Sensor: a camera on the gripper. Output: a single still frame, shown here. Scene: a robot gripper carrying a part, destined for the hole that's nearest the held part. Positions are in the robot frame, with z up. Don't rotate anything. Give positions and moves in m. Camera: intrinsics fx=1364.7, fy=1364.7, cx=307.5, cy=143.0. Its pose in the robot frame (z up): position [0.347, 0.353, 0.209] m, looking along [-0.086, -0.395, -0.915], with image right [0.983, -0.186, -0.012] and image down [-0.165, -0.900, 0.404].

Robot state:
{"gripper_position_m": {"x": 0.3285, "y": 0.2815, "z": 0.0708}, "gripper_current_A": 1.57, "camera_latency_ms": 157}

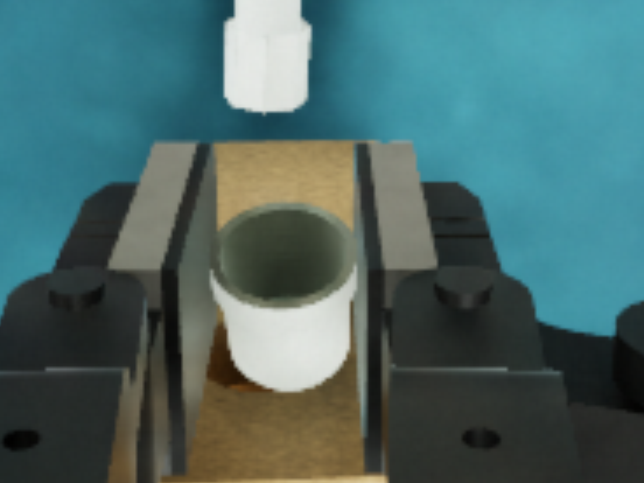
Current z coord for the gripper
0.0708 m
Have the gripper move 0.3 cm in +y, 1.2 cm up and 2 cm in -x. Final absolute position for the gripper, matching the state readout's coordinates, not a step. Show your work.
Now at {"x": 0.3285, "y": 0.2815, "z": 0.0708}
Move by {"x": -0.0200, "y": 0.0030, "z": 0.0120}
x: 0.3285 - 0.0200 = 0.3085
y: 0.2815 + 0.0030 = 0.2845
z: 0.0708 + 0.0120 = 0.0828
Final answer: {"x": 0.3085, "y": 0.2845, "z": 0.0828}
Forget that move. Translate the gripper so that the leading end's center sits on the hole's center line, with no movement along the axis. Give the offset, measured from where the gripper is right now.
{"x": -0.0037, "y": 0.0008, "z": -0.0026}
